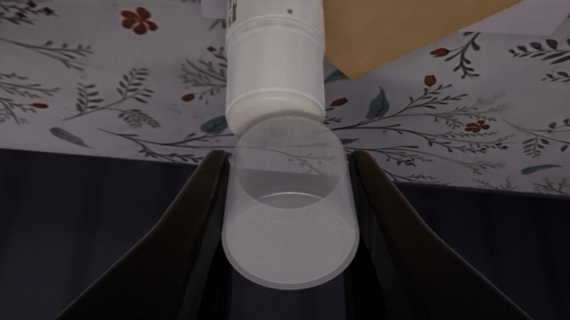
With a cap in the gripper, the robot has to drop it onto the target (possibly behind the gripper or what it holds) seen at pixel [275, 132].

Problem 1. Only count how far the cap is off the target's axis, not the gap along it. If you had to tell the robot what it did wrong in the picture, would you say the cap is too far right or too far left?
I'd say it's too far right.
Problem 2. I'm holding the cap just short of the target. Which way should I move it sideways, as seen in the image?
Left.
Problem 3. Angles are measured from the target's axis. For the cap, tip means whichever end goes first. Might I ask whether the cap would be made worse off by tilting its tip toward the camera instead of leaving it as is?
No
